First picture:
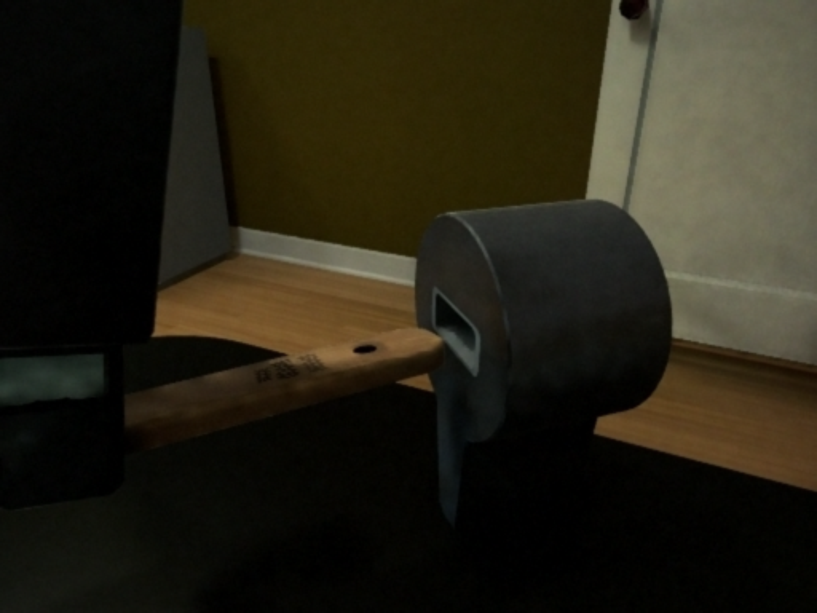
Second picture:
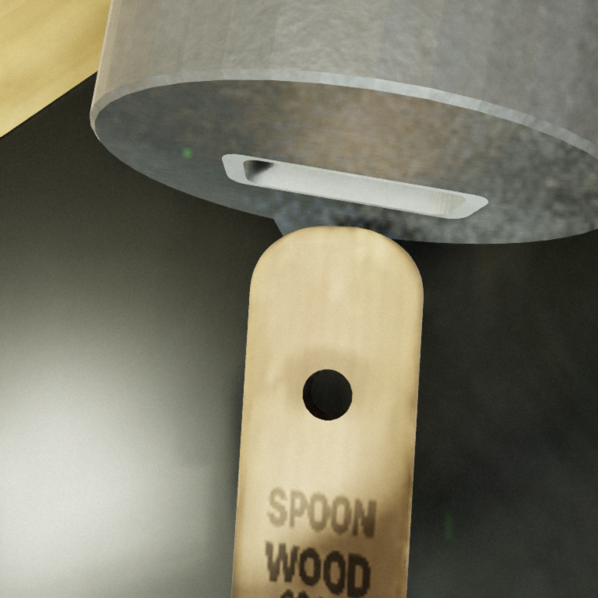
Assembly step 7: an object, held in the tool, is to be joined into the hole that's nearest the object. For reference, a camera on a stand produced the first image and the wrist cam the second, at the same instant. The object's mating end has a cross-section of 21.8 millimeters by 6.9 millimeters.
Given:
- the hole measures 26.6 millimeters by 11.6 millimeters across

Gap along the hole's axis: 4.3 mm

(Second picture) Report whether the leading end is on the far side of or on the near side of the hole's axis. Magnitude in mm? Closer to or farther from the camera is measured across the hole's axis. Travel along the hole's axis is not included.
Far side, 4.0 mm

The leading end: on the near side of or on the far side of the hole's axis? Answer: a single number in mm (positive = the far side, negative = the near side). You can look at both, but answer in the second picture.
+4.0
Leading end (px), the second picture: (340, 228)
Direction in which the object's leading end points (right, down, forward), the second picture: [0.06, -1.00, 0.05]
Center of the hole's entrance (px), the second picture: (351, 189)

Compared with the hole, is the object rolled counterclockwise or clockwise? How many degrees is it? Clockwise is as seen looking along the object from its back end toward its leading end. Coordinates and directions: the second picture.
Counterclockwise, 11.7°
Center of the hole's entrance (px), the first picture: (453, 328)

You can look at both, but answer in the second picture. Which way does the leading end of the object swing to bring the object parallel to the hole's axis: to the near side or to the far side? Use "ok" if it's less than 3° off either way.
ok
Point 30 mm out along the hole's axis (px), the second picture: (312, 433)

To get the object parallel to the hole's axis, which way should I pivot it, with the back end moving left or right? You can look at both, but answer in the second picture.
Left
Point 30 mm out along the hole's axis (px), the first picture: (345, 346)
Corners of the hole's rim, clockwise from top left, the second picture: (241, 157), (472, 196), (444, 216), (246, 182)
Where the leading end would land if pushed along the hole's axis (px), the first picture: (452, 341)
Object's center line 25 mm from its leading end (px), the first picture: (351, 364)
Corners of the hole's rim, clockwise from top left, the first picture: (435, 290), (476, 331), (473, 372), (434, 326)
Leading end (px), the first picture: (438, 343)
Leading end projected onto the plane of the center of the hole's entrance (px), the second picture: (345, 195)
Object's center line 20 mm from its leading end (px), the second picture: (330, 384)

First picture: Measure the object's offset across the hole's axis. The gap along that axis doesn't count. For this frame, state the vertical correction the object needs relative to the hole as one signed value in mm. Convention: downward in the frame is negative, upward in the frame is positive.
+3.3 mm

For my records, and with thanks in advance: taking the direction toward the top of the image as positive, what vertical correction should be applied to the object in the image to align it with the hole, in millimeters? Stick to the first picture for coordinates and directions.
+3.3 mm
